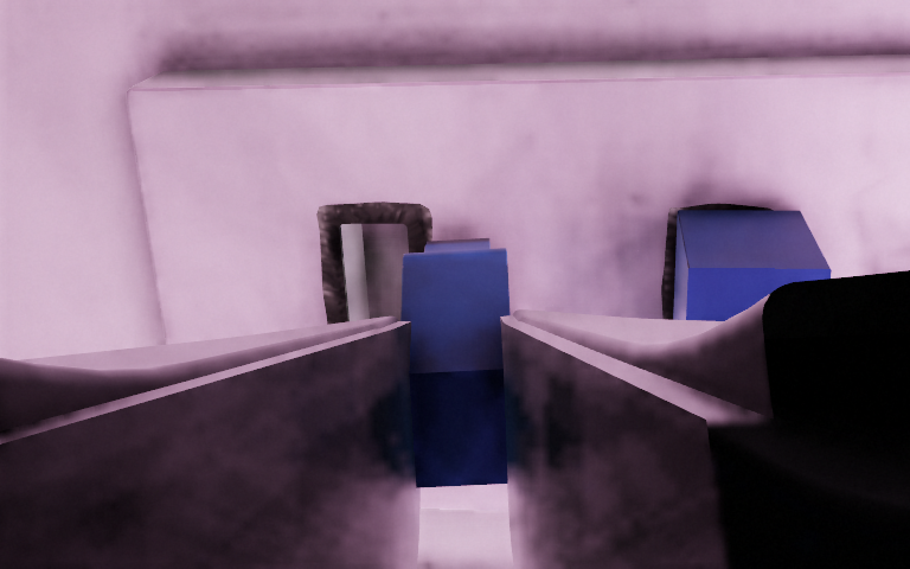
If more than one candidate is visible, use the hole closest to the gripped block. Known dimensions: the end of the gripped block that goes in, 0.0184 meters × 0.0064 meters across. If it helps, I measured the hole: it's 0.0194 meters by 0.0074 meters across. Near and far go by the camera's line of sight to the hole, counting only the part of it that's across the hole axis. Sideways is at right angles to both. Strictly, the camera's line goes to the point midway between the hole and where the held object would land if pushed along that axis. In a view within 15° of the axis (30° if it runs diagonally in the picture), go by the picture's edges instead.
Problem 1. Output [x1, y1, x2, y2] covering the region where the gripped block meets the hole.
[270, 99, 740, 569]
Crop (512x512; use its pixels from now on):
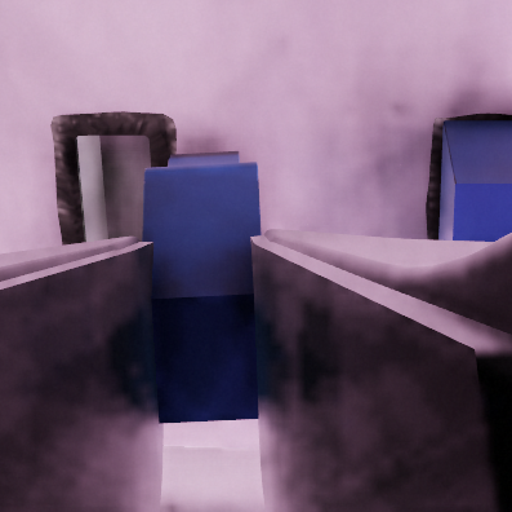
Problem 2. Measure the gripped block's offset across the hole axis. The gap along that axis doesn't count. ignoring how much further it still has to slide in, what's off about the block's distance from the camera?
it's too close
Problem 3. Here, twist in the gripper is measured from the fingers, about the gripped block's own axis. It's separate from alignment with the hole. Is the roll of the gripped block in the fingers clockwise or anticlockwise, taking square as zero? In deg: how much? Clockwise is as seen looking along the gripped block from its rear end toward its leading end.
0.7° anticlockwise
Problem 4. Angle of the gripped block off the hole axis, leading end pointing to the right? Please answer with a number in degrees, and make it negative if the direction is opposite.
-3.6
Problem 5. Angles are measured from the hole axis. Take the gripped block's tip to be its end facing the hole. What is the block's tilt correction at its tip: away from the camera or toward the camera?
The tip needs 8.8° toward the camera.
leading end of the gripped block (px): (209, 248)
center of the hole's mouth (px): (119, 228)
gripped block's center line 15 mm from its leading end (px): (208, 304)
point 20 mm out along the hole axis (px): (72, 324)
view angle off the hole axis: 26.2°
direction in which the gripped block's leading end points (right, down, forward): [0.02, -0.26, 0.96]
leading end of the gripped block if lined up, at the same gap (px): (110, 245)
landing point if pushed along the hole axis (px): (215, 230)
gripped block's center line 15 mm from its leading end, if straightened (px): (187, 323)
